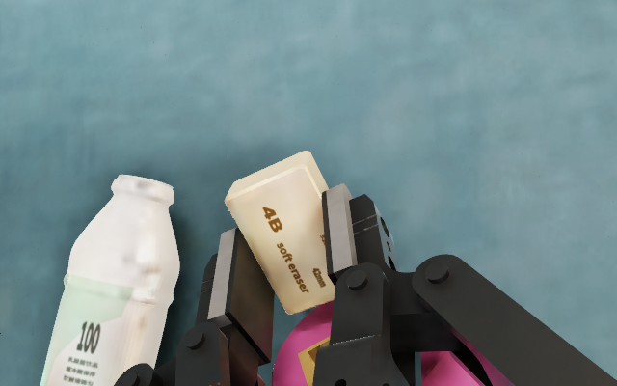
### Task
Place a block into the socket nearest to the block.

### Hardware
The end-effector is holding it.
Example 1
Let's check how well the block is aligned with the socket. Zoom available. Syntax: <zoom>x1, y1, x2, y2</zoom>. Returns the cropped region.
<zoom>180, 96, 470, 386</zoom>
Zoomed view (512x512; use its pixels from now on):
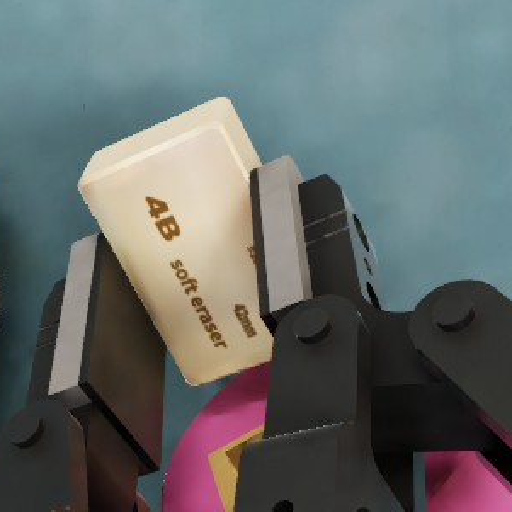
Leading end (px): (263, 348)
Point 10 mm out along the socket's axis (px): (285, 389)
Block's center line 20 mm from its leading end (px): (212, 256)

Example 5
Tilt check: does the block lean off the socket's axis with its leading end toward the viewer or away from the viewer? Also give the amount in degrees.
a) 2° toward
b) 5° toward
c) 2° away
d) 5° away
b

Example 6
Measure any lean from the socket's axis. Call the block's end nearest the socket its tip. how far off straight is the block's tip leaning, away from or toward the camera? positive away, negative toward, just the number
-5°

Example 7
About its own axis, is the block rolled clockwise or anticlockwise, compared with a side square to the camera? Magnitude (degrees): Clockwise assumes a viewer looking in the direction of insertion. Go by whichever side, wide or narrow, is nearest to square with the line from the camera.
Clockwise, 18°
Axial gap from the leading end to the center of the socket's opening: 6.2 mm

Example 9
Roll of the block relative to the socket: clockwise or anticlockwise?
Clockwise

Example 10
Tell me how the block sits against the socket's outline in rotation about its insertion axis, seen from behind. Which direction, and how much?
Clockwise, 16 degrees
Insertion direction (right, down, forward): [0.45, 0.81, 0.39]

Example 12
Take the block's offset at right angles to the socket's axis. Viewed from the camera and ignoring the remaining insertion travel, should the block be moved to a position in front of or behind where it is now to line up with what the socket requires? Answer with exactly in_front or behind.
in_front

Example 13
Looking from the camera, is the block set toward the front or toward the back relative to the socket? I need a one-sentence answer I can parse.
It is set toward the back.
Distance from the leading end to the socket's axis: 20.0 mm
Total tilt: 5°
